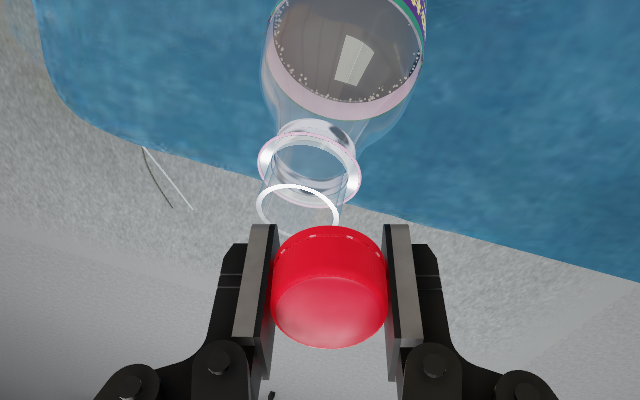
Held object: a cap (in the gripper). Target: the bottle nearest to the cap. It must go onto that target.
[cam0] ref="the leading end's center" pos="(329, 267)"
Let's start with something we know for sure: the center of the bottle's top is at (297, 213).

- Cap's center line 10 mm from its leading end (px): (329, 294)
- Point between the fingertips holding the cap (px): (329, 261)
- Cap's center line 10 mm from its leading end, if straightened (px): (322, 299)
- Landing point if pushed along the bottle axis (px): (338, 227)

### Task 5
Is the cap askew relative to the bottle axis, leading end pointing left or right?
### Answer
Left

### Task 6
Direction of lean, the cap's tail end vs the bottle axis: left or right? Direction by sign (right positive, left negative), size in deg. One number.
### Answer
7

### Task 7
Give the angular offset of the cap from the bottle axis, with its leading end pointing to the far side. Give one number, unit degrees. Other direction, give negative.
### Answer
14

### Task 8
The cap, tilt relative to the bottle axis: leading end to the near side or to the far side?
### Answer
Far side
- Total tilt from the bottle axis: 16°
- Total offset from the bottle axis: 12.7 mm
